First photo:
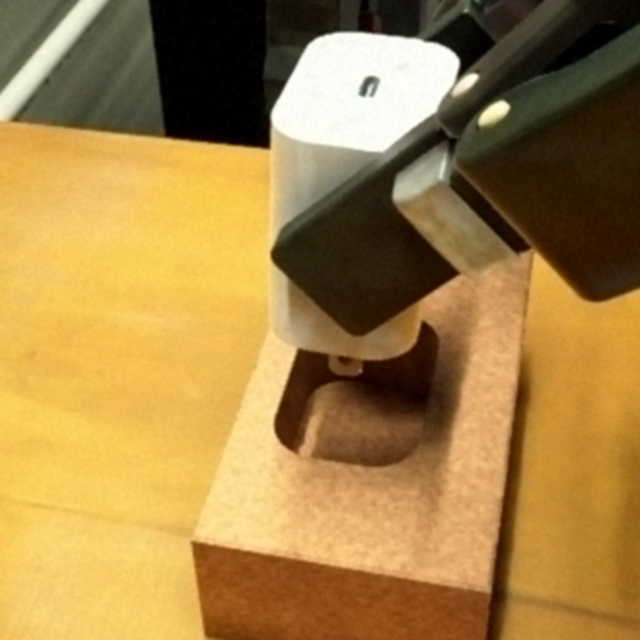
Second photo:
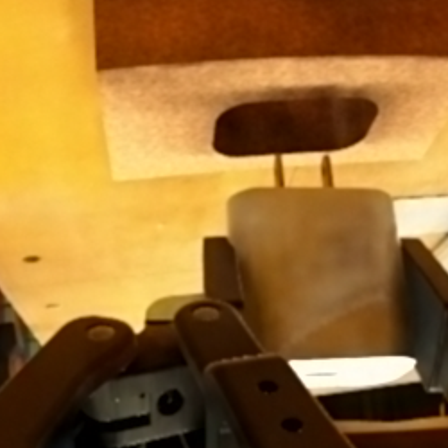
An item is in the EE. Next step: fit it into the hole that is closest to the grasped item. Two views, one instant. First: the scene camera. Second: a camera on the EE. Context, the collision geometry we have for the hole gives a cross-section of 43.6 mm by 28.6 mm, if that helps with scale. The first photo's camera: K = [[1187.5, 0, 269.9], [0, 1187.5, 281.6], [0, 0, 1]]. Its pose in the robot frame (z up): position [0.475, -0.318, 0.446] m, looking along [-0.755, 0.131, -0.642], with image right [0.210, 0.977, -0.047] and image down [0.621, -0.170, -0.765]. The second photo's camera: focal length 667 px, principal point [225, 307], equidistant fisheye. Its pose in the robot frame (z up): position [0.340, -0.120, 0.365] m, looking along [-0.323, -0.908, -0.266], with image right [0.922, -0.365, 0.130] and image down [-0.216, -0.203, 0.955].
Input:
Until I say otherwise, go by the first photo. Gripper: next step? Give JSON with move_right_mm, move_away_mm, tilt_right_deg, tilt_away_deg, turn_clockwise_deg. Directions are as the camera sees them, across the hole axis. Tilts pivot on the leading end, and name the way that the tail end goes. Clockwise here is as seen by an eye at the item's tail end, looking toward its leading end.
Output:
{"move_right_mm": 1.5, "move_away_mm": 0.2, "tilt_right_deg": -3, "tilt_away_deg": -5, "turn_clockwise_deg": 0}

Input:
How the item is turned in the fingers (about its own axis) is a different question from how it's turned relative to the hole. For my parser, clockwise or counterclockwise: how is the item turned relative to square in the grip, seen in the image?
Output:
clockwise

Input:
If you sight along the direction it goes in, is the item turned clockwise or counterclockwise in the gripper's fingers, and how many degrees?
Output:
Clockwise, 2 degrees

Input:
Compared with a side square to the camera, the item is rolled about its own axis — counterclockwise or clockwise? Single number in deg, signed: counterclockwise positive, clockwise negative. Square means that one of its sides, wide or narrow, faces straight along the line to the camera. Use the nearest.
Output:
-9
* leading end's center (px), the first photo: [351, 353]
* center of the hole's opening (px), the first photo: [359, 381]
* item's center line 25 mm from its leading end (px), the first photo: [358, 247]
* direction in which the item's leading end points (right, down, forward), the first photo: [-0.01, 0.81, 0.58]
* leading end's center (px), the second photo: [301, 157]
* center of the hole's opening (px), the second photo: [294, 128]
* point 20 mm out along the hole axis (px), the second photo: [308, 196]
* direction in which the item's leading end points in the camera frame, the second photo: [-0.04, -0.95, 0.31]
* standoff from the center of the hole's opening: 7.9 mm
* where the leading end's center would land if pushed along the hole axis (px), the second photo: [295, 131]
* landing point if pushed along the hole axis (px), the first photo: [351, 381]
